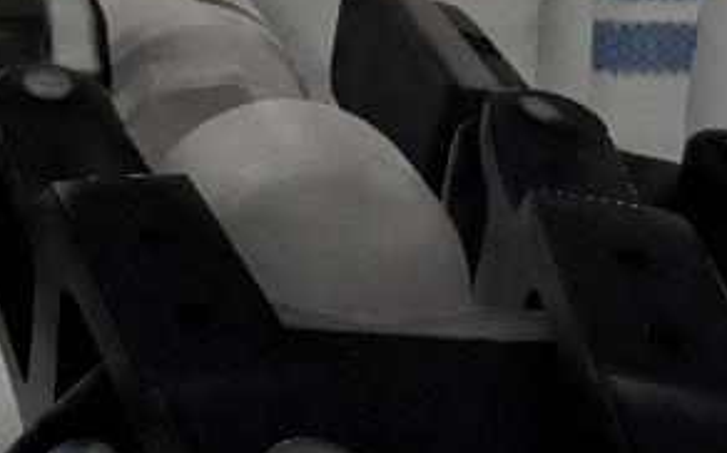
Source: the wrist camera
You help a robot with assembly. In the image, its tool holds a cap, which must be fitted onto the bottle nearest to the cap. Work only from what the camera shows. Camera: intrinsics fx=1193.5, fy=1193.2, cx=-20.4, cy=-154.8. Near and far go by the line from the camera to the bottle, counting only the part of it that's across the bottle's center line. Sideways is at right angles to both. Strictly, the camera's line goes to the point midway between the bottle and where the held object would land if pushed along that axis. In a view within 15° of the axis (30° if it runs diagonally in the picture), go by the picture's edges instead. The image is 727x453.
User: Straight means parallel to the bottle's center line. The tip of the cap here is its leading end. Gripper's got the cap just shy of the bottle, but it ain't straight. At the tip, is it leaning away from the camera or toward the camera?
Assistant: Away

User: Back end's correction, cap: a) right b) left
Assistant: b

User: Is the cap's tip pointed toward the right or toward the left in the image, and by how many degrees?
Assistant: Toward the left, 3°

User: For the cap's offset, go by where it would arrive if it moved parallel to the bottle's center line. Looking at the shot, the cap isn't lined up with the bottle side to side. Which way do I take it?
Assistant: Left
